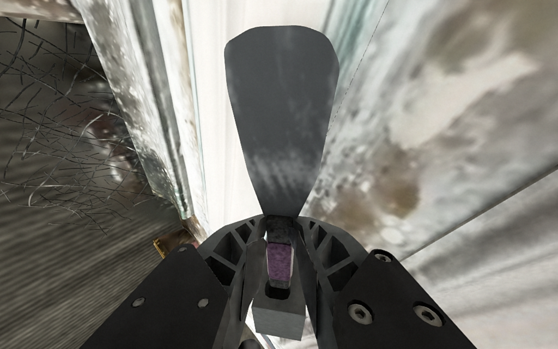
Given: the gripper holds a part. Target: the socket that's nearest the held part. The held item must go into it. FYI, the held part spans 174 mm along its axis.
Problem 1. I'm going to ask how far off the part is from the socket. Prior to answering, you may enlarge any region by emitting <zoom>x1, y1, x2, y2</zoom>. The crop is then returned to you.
<zoom>230, 220, 330, 320</zoom>
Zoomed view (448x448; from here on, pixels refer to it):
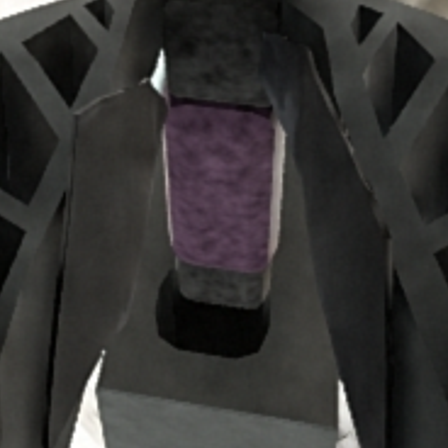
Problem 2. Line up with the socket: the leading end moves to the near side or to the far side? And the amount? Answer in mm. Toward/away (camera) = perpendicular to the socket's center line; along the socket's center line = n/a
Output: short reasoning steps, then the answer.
Leading end at [224, 281], socket at [213, 307]
Gap along the axis ≈ 1.0 mm
Pushed straight in, it lands at [224, 283]
Its miss has a component of 24.0 px to the far side
Scale that way ≈ 5.48 px/mm
Offset = 24.0 / 5.48 = 4.4 mm
Answer: 4.4 mm to the near side
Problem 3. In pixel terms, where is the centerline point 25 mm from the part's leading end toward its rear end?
[224, 208]
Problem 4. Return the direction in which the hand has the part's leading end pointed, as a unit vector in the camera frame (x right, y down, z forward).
[0.00, 0.85, 0.53]
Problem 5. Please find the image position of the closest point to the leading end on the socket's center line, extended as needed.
[213, 305]
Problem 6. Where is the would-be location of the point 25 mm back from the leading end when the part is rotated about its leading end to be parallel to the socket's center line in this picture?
[225, 208]
